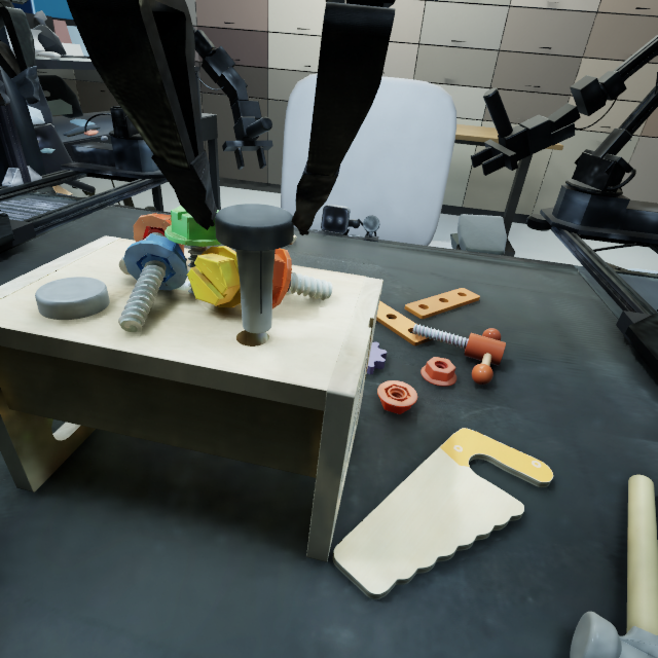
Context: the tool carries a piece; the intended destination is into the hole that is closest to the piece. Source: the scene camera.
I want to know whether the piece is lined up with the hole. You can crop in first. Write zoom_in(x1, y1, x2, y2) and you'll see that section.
zoom_in(180, 210, 330, 360)
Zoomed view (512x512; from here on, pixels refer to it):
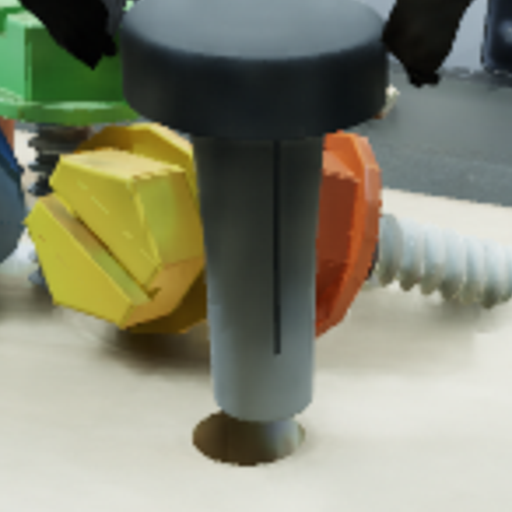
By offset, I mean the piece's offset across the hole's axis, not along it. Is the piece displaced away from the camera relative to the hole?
No
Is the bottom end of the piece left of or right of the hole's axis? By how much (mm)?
2.2 mm right
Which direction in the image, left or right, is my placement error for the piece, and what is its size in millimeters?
Right, 2.2 mm
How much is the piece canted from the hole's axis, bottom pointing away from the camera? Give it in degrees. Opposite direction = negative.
1
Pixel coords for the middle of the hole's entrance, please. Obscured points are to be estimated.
(248, 435)
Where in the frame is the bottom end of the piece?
(264, 396)
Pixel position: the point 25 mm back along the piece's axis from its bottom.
(260, 237)
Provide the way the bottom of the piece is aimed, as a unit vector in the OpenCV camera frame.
[-0.07, 0.84, 0.54]
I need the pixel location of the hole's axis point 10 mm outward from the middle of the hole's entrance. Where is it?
(247, 375)
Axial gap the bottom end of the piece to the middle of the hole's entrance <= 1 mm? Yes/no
no
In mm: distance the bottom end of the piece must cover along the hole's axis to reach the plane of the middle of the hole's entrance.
7.7 mm
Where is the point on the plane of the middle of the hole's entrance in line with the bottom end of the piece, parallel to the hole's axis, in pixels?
(264, 441)
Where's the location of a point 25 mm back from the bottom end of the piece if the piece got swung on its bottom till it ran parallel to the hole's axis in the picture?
(262, 235)
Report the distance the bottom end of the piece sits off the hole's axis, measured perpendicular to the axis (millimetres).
3.0
